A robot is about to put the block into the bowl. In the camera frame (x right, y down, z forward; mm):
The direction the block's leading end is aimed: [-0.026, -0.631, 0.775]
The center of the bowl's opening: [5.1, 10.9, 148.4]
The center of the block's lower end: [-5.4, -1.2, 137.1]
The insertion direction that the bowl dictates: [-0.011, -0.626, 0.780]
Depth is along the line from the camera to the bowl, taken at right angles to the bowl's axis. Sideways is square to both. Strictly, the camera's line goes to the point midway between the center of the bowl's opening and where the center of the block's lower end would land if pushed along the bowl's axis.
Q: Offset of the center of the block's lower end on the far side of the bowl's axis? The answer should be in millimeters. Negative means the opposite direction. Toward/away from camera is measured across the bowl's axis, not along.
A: -16.6
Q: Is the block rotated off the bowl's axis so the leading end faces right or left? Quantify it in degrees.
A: Left, 1 deg
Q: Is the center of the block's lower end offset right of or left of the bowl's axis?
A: Left
